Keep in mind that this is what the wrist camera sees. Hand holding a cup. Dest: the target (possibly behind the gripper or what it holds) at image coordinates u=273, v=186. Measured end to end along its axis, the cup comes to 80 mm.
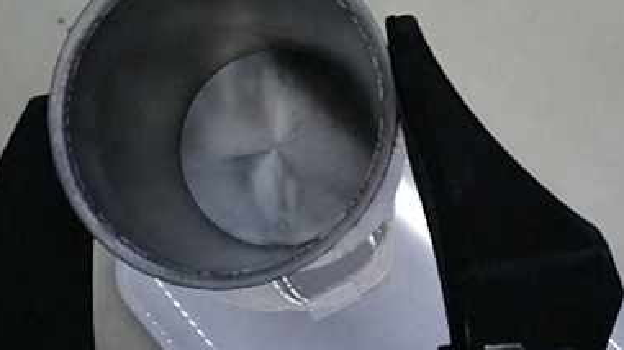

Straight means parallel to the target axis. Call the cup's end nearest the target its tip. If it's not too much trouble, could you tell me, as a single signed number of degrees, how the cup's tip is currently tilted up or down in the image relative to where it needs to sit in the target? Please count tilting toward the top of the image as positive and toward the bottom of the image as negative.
+6°
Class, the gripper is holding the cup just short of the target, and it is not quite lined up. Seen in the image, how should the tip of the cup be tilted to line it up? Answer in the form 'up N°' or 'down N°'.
down 6°
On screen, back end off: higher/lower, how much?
Lower, 6°
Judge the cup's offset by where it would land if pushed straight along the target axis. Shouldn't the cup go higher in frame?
No
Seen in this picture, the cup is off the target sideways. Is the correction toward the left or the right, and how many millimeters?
Toward the left, 8.8 mm
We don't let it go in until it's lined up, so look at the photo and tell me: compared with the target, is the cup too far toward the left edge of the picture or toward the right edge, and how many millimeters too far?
Toward the right edge, 8.8 mm
